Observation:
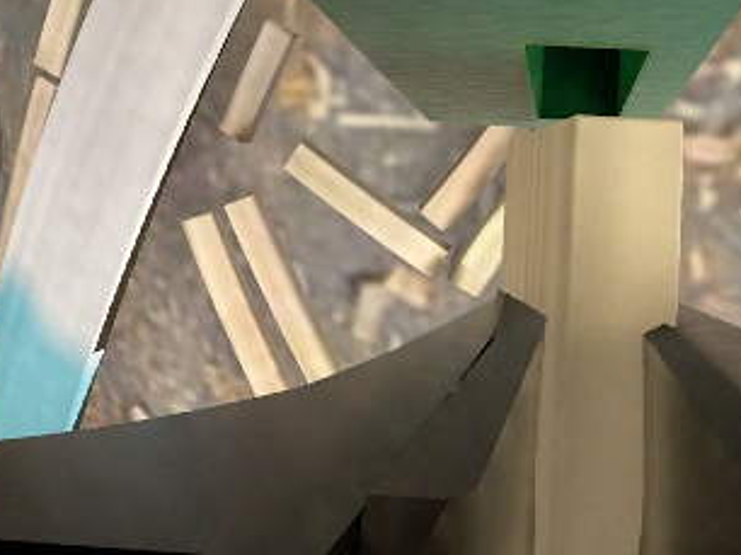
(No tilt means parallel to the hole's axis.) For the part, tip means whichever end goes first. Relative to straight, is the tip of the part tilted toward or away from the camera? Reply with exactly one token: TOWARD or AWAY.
TOWARD
